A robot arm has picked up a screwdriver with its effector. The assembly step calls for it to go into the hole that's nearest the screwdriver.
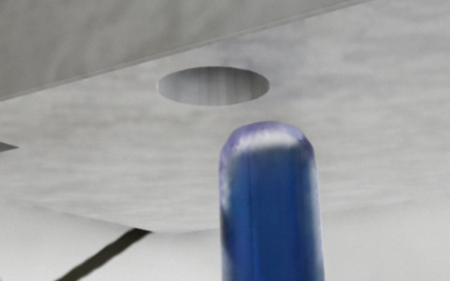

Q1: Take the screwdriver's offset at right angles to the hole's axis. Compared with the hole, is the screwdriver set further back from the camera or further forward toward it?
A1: Further back

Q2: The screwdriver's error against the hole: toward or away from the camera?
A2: Away

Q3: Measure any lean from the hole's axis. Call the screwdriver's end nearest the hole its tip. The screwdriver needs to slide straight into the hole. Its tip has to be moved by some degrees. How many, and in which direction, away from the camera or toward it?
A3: 3.8 degrees, toward the camera.

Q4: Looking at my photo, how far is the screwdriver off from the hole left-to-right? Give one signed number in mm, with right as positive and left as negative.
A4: +7.5 mm

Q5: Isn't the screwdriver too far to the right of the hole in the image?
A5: Yes

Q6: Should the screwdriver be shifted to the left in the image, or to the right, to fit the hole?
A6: It should be shifted to the left.
